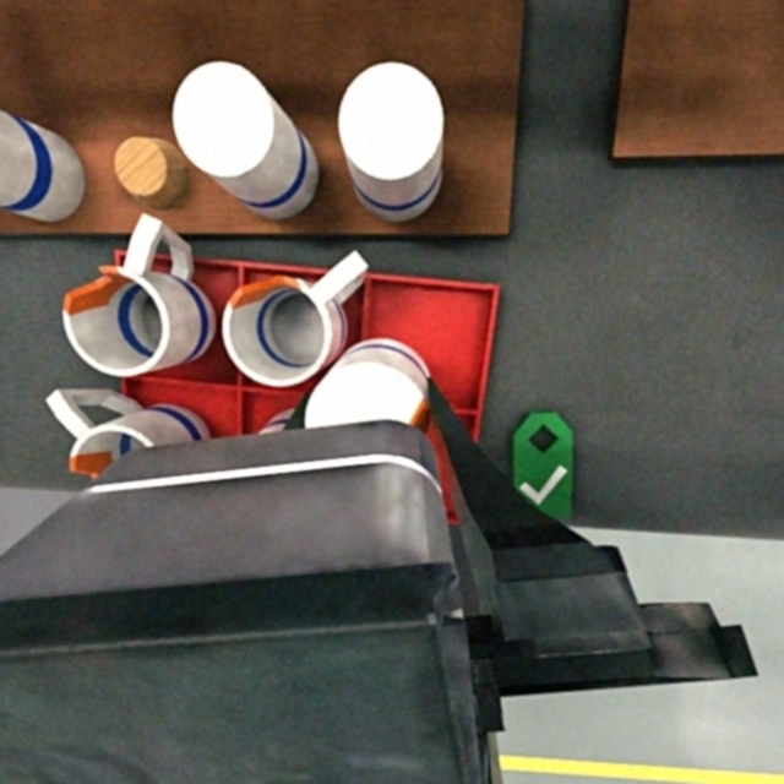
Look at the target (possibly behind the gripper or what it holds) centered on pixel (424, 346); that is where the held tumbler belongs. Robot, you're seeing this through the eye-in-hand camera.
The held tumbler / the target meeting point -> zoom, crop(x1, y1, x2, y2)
crop(160, 180, 530, 550)
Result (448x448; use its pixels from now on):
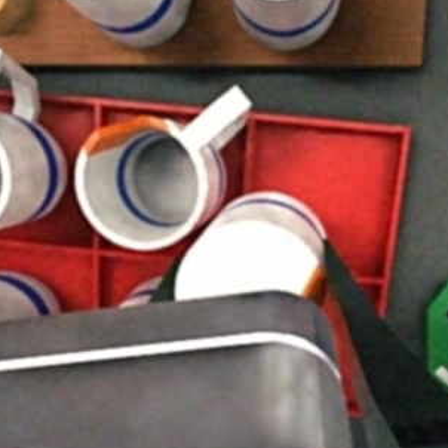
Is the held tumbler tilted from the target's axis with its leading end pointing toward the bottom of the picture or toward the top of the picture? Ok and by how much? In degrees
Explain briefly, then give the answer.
Leading end at (266,253)
50 mm back along its center line: (255,283)
If it were straight, that would be at (254,284)
The difference has a component of 1.5 px toward the top of the picture
At about 3.0 px/mm, that's 1.5 / 3.0 = 0.5 mm
Its back end leans asin(0.5 / 50) = 1° that way, so its leading end points toward the bottom of the picture
Answer: Down, 1 degree
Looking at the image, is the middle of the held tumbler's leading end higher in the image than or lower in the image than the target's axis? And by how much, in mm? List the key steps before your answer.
Leading end at (266,253), target at (320,201)
Gap along the axis ≈ 49.3 mm
Pushed straight in, it lands at (274,235)
Its miss has a component of 34.0 px toward the bottom of the picture
Scale that way ≈ 1.91 px/mm
Offset = 34.0 / 1.91 = 17.8 mm
Answer: Lower, 17.8 mm
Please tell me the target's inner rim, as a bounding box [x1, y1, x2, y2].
[241, 118, 404, 279]
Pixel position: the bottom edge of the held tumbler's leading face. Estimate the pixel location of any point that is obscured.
(267,312)
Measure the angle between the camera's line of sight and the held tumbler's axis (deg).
12 degrees
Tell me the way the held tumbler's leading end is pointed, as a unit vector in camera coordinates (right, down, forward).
[0.04, -0.20, 0.98]
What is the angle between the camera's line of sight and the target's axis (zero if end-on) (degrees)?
6 degrees
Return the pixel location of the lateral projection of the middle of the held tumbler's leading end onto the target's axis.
(323,212)
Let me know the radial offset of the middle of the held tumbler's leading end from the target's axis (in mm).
29.7 mm
